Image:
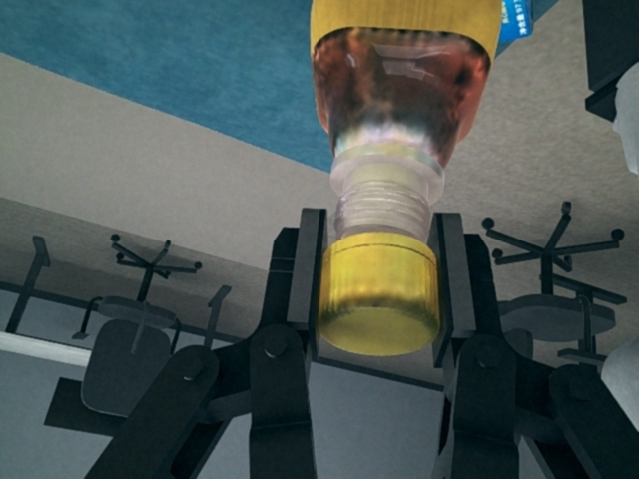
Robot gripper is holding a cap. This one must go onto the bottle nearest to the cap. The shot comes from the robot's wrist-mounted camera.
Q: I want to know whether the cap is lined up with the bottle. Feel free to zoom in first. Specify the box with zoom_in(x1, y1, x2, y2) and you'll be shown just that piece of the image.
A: zoom_in(270, 170, 450, 350)
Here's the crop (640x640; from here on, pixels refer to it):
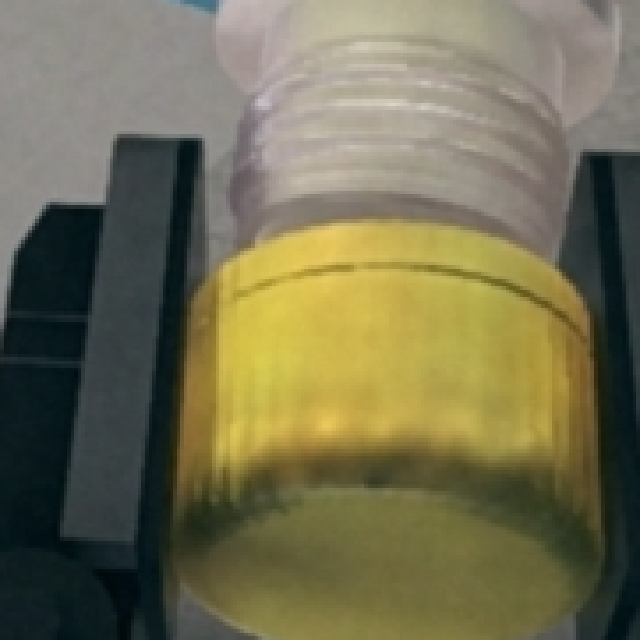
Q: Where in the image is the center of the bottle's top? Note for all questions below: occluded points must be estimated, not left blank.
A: [389, 262]
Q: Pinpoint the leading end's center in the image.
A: [386, 328]
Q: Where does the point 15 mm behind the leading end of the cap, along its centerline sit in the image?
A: [384, 505]
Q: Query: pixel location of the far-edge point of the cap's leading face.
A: [377, 424]
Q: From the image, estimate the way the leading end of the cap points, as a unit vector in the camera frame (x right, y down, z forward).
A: [0.07, -0.83, 0.55]
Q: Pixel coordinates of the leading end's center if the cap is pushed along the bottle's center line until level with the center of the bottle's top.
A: [394, 253]
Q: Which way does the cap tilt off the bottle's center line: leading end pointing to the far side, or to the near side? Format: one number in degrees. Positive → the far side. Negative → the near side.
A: +9
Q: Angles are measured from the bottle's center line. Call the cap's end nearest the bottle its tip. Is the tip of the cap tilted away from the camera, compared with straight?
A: Yes
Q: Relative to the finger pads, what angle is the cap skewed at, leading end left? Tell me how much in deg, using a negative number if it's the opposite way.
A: 0
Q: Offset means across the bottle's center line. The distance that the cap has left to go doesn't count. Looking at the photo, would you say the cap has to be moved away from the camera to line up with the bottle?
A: Yes
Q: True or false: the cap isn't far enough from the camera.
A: True
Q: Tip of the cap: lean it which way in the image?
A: Right
